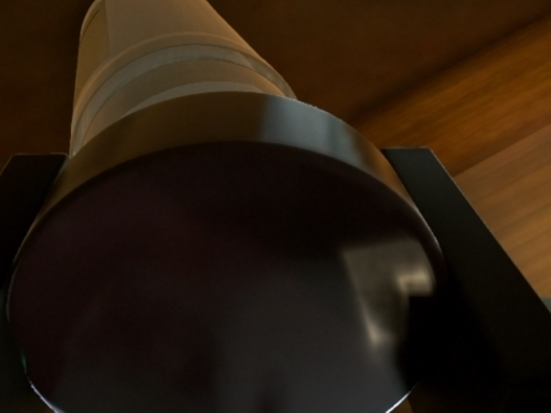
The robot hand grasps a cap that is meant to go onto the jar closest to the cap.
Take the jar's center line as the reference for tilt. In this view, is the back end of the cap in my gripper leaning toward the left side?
Yes

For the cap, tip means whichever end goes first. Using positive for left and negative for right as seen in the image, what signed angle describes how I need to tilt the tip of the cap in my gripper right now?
12°

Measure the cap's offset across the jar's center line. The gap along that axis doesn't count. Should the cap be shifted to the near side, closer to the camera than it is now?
No

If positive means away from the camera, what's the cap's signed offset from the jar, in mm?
-2.9 mm

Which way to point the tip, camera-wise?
Toward the camera.

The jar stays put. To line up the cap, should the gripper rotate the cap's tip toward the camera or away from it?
Rotate the tip 4° toward the camera.

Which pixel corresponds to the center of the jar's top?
(210, 200)

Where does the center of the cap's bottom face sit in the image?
(229, 262)

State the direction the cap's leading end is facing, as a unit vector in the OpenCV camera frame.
[-0.05, -0.48, 0.87]

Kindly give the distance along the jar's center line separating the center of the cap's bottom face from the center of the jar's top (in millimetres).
17.4 mm

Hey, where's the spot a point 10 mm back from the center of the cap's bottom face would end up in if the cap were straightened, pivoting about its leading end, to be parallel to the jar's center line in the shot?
(253, 324)

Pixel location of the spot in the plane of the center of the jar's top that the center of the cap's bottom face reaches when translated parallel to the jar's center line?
(201, 187)
